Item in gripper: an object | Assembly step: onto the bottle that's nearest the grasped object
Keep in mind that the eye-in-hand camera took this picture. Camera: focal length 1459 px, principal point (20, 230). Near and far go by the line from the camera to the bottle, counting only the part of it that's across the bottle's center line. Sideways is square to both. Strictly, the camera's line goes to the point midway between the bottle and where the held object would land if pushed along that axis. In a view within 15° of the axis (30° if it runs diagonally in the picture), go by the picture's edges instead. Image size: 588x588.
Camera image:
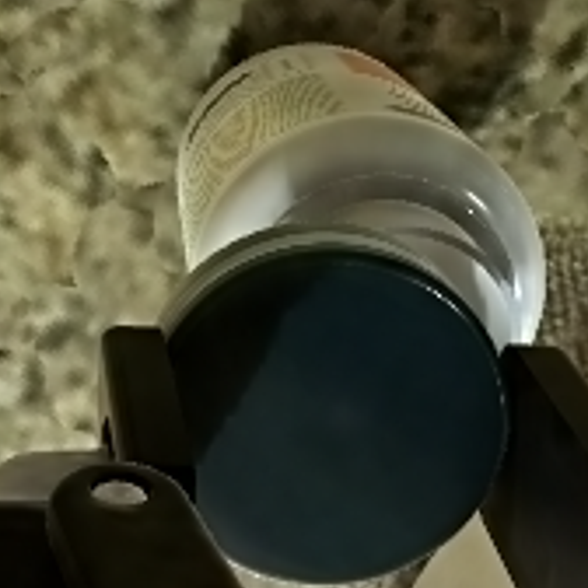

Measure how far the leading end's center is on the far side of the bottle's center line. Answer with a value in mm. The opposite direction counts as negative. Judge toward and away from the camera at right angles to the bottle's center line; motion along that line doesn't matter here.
-7

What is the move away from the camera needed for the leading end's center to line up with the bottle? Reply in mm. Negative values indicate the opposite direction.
7

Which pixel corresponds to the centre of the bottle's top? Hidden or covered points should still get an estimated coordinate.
(397, 343)

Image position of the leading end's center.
(311, 383)

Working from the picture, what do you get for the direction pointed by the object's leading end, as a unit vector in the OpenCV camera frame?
[0.05, -0.27, 0.96]

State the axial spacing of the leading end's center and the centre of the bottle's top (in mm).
18 mm

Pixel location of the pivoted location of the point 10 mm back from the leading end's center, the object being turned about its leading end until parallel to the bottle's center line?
(321, 416)

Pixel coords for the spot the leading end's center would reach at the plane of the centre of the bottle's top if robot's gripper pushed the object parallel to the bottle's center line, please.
(293, 332)

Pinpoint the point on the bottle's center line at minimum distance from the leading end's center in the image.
(425, 395)
